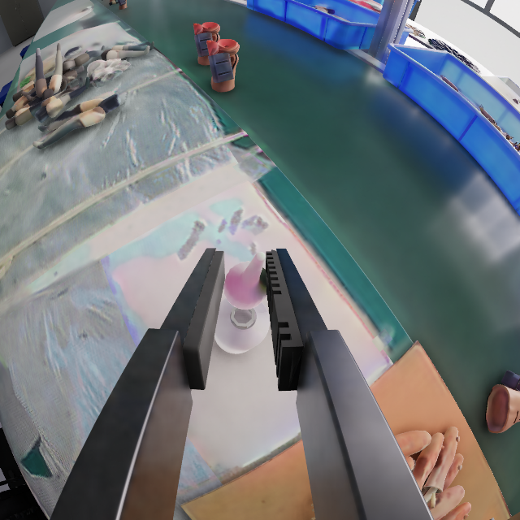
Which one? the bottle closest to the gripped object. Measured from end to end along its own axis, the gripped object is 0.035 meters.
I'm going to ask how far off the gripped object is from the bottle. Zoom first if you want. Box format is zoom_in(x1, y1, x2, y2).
zoom_in(190, 240, 310, 360)
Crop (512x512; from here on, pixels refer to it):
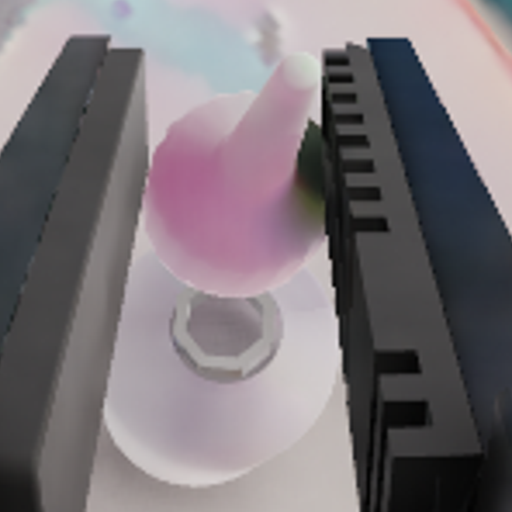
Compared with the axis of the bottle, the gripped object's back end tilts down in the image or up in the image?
Down
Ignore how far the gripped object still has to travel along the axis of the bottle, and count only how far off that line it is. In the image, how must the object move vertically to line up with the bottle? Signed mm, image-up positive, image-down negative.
-2.6 mm
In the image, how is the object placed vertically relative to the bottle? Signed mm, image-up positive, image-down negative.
+2.6 mm
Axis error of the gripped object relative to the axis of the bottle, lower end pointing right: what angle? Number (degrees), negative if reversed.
-6
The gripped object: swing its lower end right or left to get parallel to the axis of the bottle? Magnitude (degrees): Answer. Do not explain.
Right, 6°
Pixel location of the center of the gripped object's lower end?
(231, 210)
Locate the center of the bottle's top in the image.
(224, 319)
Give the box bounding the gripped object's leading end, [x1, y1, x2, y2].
[141, 124, 320, 300]
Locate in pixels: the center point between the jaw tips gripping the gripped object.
(238, 108)
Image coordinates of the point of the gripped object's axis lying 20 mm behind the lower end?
(261, 141)
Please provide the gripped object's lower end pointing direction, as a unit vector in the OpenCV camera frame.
[-0.17, 0.36, 0.92]
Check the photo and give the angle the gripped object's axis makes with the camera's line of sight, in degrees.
16°
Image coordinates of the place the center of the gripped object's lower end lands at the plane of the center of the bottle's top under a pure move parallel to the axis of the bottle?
(231, 298)
